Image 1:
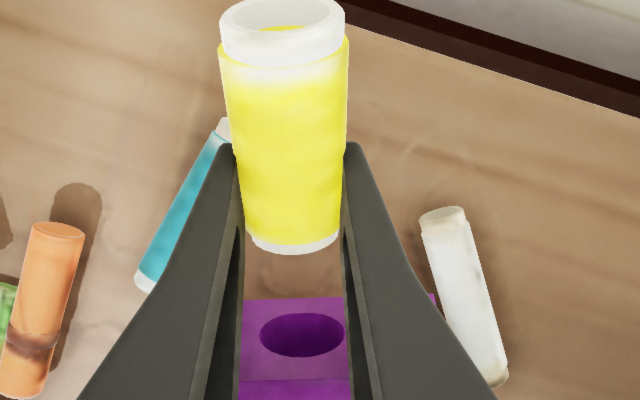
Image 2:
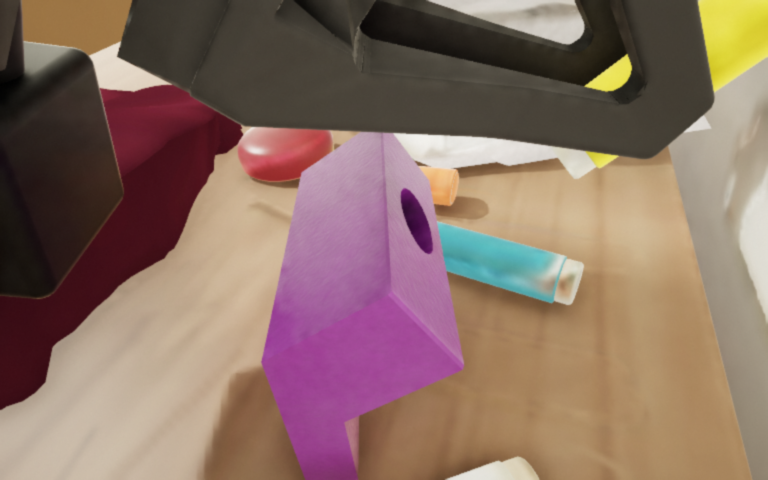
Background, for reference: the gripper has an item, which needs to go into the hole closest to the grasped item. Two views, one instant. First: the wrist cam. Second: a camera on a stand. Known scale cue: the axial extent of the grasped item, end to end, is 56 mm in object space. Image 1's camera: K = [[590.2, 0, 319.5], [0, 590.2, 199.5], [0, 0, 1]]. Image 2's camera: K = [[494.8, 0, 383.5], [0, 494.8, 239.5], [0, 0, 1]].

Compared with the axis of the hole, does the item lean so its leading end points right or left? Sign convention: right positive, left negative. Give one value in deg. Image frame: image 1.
0

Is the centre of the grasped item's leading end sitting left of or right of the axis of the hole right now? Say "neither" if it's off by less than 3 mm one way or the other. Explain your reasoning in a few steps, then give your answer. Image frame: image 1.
Leading end at (295, 235), hole at (301, 334)
Gap along the axis ≈ 32.9 mm
Pushed straight in, it lands at (302, 324)
Its miss has a component of 1.2 px right
Scale that way ≈ 3.93 px/mm
Offset = 1.2 / 3.93 = 0.3 mm
Answer: neither

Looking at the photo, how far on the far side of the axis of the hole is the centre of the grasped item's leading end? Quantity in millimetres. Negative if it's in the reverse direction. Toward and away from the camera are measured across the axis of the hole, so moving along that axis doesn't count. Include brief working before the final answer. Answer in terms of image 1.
Image 1: leading end at (295, 235), hole at (301, 334)
Image 2: leading end at (553, 153), hole at (416, 219)
Let g be the gap along the axis, d the offset away from image 1's camera, and s the offset to the right in image 1
s ≈ 0.3 mm
In image 1 it looks 21.2 mm out along the axis: 0.56 g + 0.83 d = 21.2
In image 2 it looks 32.2 mm out along the axis: 0.96 g + 0.16 d - 0.21 s = 32.2
Solving: g = 33.1 mm, d = 3.2 mm
Answer: 3.2

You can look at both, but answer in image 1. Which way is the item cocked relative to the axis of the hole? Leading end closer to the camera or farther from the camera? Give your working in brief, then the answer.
If it were straight, the item would be seen about 44° from end-on
It's seen about 36° from end-on
Its rear end leans 44 - 36 = 8° closer to the camera, so its leading end points farther from the camera
Answer: Farther
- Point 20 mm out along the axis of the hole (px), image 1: (297, 284)
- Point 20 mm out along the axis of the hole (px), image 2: (492, 174)
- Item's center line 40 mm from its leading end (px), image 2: (746, 15)
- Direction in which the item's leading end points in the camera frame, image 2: [-0.73, 0.55, 0.41]
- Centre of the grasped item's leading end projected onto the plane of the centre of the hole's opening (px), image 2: (423, 228)

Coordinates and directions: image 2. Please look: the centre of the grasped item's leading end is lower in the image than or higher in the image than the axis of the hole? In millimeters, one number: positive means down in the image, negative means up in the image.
2.7

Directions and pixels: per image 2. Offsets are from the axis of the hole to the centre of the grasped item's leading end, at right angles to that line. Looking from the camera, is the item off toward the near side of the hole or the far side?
Far side

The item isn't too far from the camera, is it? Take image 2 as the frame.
Yes, it is.
